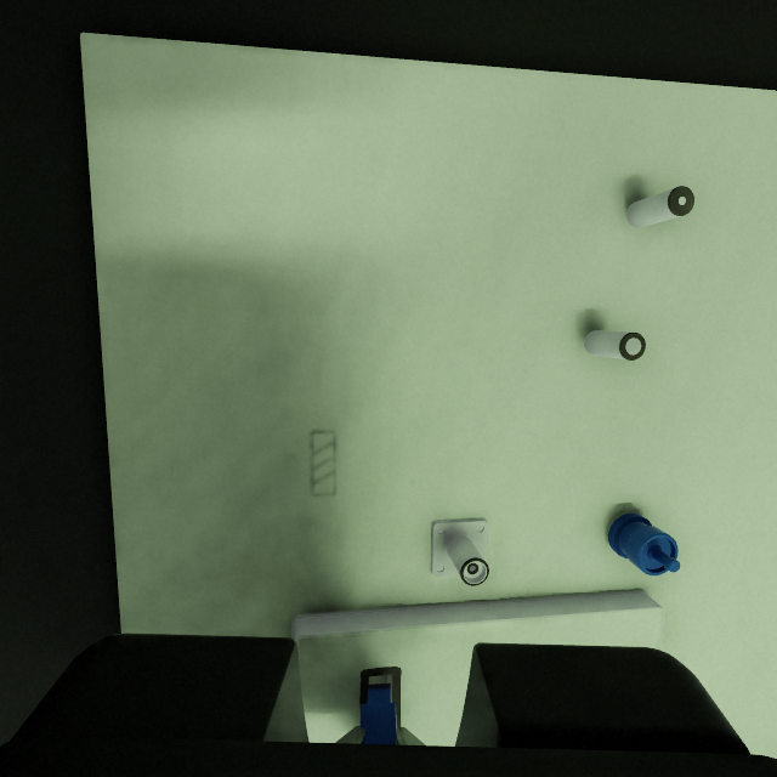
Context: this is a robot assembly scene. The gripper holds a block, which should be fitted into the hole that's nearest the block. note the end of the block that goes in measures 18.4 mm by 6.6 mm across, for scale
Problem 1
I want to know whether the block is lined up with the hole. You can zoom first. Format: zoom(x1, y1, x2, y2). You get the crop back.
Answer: zoom(310, 620, 440, 750)
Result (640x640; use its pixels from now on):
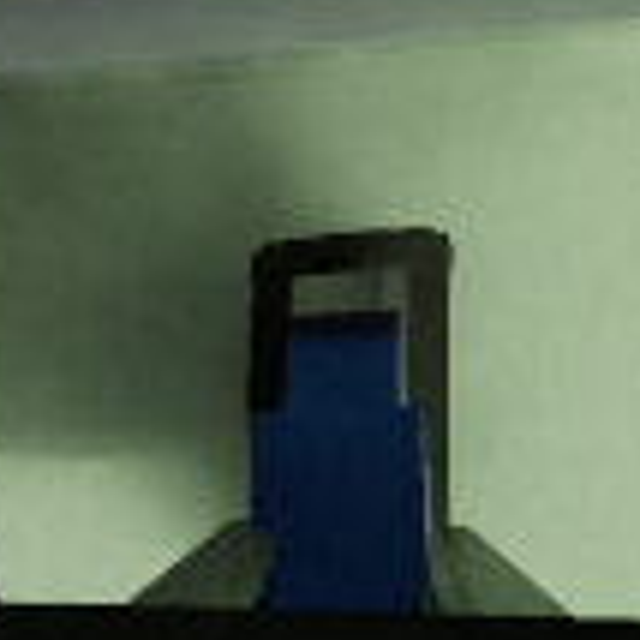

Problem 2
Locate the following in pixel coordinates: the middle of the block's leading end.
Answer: [355, 453]

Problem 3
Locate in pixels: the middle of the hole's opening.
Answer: [349, 415]

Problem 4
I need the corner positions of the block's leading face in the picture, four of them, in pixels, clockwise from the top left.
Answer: [289, 315], [399, 309], [419, 590], [311, 595]

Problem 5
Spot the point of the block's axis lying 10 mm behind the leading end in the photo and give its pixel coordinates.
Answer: [350, 587]

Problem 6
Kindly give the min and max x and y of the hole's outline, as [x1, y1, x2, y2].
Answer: [288, 265, 412, 563]

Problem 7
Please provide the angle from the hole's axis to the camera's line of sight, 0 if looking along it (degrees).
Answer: 40.6

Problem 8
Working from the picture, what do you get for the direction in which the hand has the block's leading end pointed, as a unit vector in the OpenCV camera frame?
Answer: [0.01, -0.12, 0.99]

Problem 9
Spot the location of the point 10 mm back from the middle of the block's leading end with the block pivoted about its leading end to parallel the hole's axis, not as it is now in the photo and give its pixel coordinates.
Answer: [377, 590]

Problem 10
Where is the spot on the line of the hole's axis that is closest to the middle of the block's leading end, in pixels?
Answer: [356, 454]

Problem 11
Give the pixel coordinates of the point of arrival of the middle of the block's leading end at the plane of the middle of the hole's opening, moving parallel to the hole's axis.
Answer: [348, 414]

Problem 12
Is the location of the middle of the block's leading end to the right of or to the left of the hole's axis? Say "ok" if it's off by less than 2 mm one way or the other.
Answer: ok

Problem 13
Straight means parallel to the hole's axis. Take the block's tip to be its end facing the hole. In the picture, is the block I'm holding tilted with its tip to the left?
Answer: No

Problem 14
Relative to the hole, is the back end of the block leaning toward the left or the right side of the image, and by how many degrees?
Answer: Toward the left side, 8.5 degrees

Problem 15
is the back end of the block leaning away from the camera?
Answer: no

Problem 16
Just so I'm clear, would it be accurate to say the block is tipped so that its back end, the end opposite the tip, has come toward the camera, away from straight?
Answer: Yes

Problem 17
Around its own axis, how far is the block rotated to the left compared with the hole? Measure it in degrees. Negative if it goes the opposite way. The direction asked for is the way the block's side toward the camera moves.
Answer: 4.4

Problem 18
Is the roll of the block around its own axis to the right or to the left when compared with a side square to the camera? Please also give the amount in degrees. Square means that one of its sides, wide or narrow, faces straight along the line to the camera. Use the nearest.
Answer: 5.6° left

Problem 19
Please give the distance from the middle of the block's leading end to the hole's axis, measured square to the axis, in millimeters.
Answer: 0
